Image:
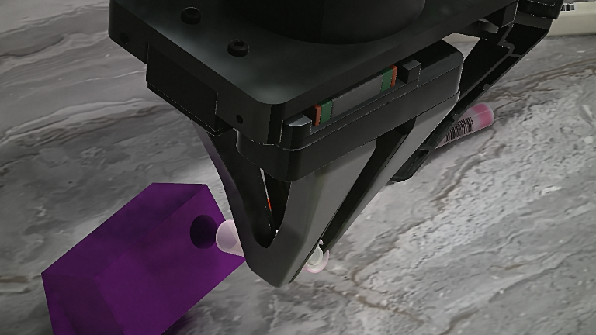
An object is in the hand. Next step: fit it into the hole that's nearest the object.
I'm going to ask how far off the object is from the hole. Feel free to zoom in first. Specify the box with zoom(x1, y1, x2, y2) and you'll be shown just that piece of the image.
zoom(150, 170, 250, 270)
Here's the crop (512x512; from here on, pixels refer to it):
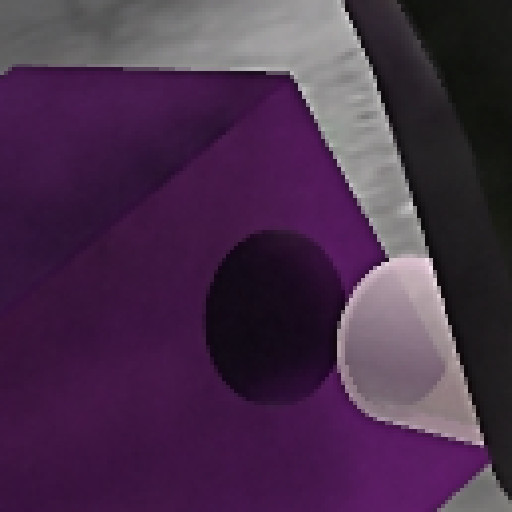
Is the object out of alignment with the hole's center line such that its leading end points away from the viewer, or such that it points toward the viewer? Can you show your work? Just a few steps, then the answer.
If it were straight, the object would be seen about 37° from end-on
It's seen about 42° from end-on
Its tail end leans 42 - 37 = 5° away from the viewer, so its leading end points toward the viewer
Answer: toward
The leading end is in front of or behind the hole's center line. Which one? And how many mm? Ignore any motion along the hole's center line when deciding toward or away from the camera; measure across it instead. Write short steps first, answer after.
Leading end at (400, 338), hole at (276, 317)
Gap along the axis ≈ 8.5 mm
Pushed straight in, it lands at (317, 333)
Its miss has a component of 41.6 px away from the viewer
Scale that way ≈ 12.92 px/mm
Offset = 41.6 / 12.92 = 3.2 mm
Answer: behind, 3.2 mm
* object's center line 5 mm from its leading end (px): (453, 350)
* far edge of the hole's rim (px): (347, 322)
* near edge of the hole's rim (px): (204, 313)
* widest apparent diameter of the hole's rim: 178 px
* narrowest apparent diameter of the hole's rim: 142 px
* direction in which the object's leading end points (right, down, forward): [-0.67, -0.12, 0.73]
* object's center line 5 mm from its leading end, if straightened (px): (450, 341)
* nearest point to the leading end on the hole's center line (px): (359, 322)
